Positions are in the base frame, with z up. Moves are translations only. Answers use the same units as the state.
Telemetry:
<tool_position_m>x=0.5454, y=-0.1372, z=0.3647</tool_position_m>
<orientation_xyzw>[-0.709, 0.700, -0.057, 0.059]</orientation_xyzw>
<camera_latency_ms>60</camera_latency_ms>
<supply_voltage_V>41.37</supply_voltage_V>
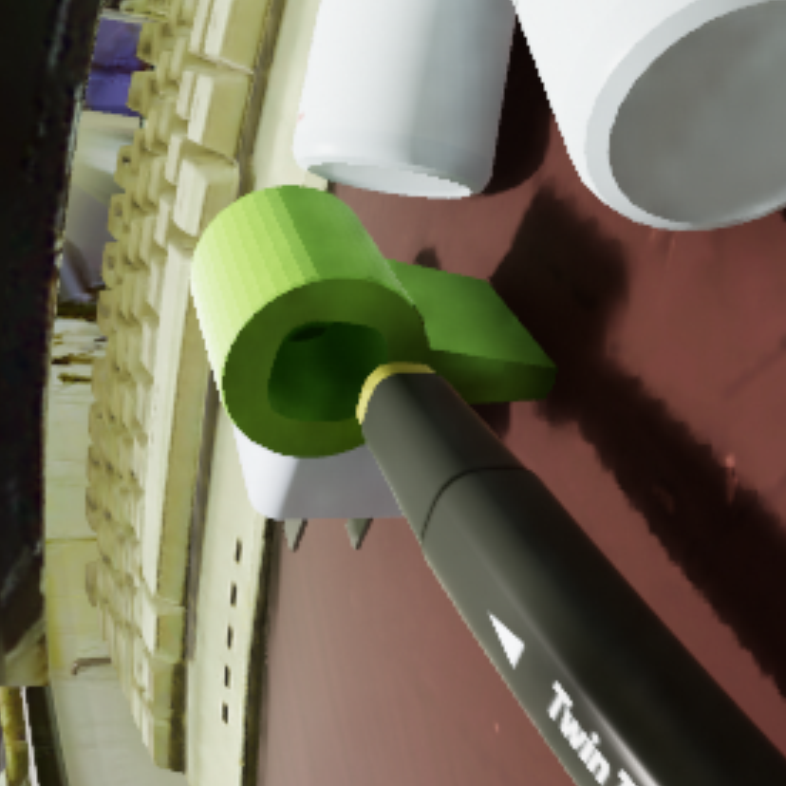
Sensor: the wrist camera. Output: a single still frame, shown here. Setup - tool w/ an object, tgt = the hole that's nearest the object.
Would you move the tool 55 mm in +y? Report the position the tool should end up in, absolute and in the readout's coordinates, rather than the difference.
x=0.5454, y=-0.0822, z=0.3647
